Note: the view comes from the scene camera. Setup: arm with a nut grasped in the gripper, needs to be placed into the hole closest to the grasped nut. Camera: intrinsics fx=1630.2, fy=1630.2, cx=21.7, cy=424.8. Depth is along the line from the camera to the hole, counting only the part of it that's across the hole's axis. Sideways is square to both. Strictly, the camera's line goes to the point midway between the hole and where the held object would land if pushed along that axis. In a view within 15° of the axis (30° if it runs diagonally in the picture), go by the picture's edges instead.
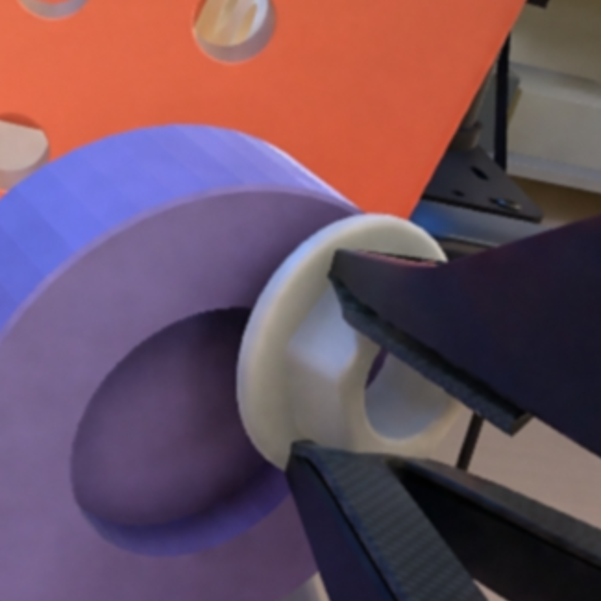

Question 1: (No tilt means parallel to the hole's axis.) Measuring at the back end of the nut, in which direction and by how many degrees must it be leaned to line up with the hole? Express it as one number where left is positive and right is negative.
+12°

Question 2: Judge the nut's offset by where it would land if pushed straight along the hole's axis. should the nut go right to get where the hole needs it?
no

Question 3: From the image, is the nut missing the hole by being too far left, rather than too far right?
No

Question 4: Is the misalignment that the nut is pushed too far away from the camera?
No

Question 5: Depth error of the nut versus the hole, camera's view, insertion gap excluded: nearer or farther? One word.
nearer

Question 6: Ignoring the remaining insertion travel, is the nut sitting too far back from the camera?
No.
